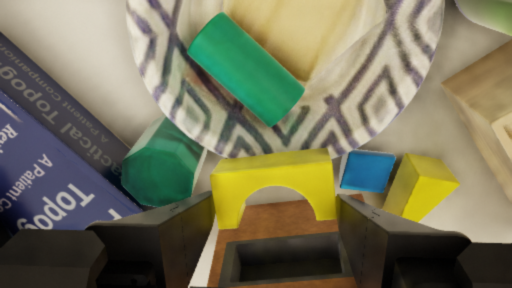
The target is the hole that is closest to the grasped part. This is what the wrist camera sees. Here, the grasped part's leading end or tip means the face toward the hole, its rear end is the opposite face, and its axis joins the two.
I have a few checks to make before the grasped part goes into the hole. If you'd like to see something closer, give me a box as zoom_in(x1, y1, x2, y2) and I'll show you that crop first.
zoom_in(140, 78, 350, 288)
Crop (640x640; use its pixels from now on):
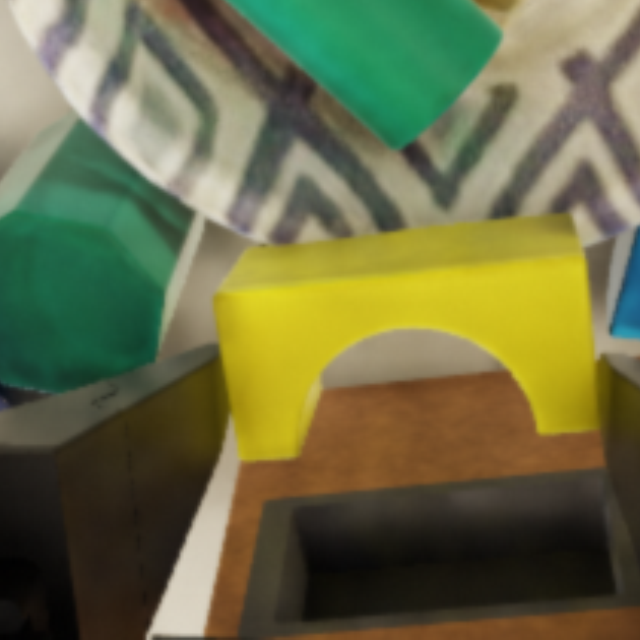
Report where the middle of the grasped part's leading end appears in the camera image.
(421, 413)
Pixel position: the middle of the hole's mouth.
(445, 547)
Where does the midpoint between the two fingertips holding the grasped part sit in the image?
(424, 366)
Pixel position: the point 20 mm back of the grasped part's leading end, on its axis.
(407, 306)
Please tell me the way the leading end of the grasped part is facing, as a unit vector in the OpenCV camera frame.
[0.14, 0.96, 0.23]
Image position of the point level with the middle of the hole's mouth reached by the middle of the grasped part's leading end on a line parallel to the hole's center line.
(443, 545)
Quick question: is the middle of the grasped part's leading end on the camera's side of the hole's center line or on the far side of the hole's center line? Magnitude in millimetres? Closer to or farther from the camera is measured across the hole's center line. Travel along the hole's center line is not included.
0.7 mm to the far side
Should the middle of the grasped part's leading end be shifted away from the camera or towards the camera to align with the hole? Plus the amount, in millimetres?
0.7 mm towards
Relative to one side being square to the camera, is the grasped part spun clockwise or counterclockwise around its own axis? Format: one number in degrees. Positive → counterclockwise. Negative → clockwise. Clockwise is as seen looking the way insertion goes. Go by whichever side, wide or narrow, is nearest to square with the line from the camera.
-5
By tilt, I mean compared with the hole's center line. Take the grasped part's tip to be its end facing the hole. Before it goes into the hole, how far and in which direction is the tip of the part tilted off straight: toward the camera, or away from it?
12° toward the camera
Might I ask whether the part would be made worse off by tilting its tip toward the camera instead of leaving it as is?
Yes
